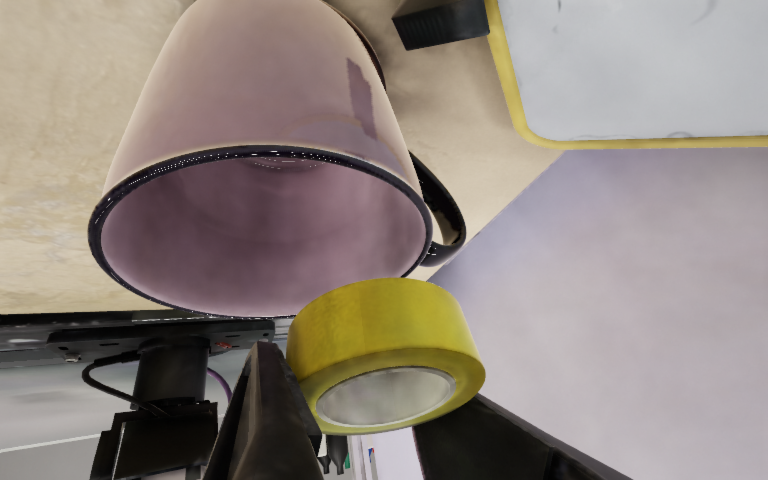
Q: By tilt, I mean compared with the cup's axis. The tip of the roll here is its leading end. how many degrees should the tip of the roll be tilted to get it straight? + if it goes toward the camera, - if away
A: +15°
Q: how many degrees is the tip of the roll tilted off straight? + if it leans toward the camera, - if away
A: -15°
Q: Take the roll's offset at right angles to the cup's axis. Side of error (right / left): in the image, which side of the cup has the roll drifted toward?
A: Right
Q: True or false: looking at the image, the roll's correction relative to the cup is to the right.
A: False
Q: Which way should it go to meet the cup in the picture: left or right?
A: Left
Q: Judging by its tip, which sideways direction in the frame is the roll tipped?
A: Right
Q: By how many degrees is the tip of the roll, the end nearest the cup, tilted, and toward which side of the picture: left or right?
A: 3° to the right
